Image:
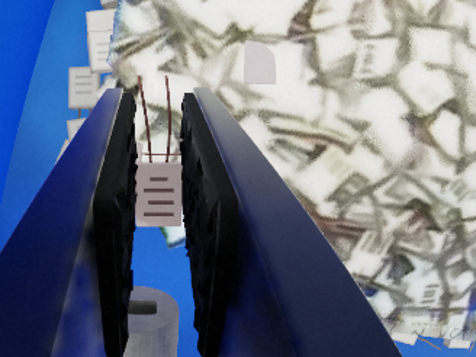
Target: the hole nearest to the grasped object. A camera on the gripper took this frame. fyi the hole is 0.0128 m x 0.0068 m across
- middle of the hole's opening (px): [130, 307]
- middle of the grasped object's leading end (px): [158, 224]
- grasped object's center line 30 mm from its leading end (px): [158, 94]
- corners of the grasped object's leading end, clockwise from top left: [136, 221], [181, 221], [181, 227], [135, 227]
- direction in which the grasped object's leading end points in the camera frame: [0.02, 0.97, 0.23]
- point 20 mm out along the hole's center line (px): [129, 231]
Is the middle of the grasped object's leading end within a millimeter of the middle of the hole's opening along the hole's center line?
no
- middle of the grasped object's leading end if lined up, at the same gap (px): [129, 227]
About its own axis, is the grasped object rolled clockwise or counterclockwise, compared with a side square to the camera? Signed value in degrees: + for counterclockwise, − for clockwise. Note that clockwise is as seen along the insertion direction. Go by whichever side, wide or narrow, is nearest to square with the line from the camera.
-1
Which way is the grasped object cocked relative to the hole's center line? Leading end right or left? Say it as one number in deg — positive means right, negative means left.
0
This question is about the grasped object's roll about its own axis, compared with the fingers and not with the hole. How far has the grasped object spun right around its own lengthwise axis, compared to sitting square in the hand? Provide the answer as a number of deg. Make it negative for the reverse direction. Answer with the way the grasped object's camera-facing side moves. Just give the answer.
-2
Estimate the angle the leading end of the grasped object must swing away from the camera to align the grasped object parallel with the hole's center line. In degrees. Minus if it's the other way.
1
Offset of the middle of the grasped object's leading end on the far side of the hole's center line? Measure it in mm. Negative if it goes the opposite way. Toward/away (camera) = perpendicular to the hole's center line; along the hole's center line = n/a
2.3
